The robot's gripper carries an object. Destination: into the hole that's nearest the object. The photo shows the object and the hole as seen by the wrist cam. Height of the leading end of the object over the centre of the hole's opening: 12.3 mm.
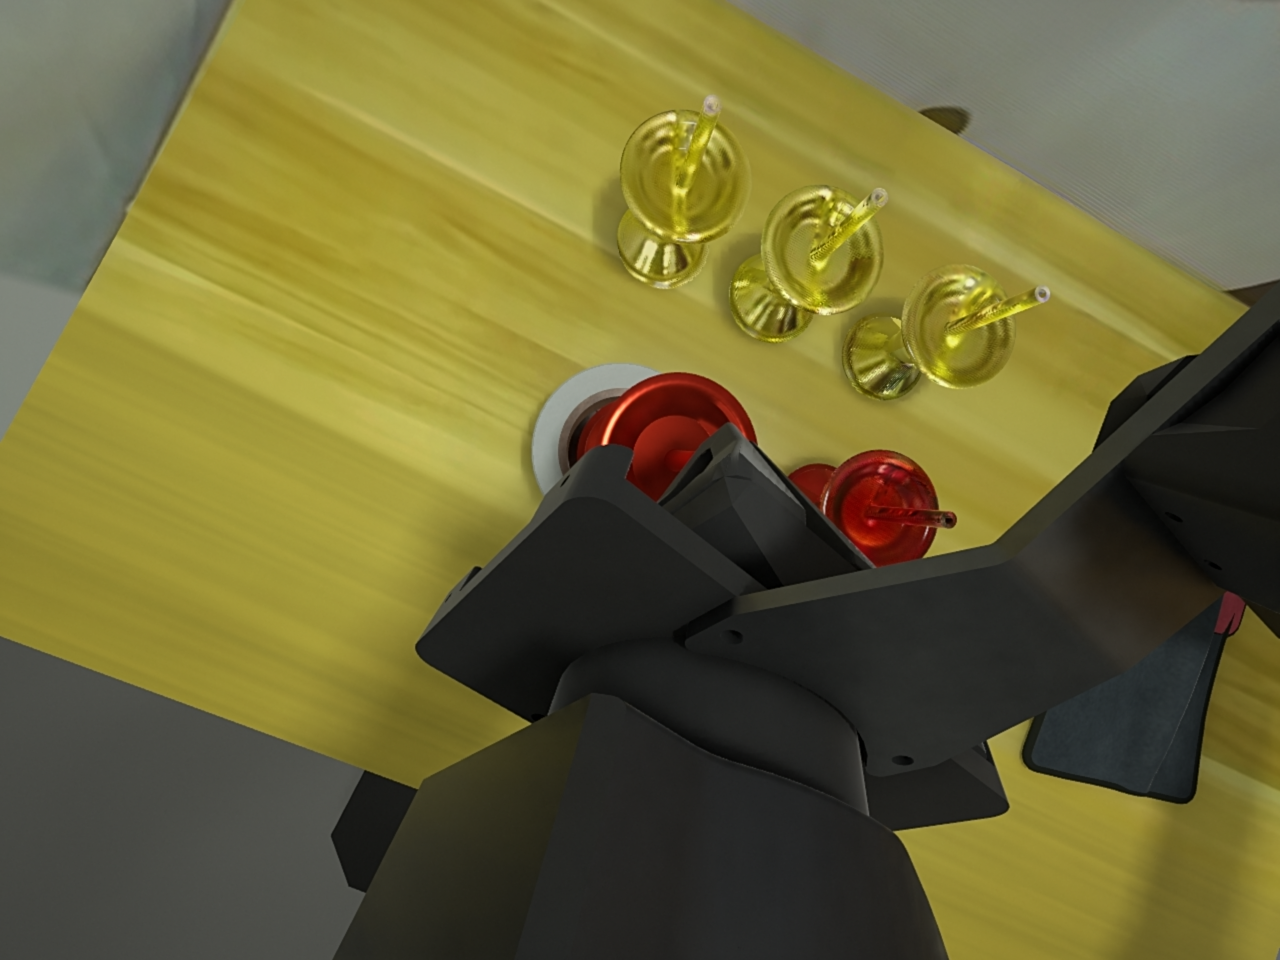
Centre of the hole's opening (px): [622, 451]
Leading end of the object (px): [633, 456]
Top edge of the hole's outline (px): [622, 395]
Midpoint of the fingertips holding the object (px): [729, 444]
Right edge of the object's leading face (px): [687, 456]
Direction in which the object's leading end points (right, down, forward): [-0.27, -0.07, 0.96]
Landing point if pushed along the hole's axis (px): [631, 457]
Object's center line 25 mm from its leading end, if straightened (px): [638, 453]
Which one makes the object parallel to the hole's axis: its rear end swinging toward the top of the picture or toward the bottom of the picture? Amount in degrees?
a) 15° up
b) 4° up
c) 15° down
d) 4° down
b
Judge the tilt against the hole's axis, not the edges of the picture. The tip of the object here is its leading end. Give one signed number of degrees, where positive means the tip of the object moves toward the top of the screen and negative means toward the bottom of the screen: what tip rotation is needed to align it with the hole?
-4
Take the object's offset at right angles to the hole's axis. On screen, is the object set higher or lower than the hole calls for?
lower
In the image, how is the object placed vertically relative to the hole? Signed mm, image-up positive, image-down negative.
-3.1 mm
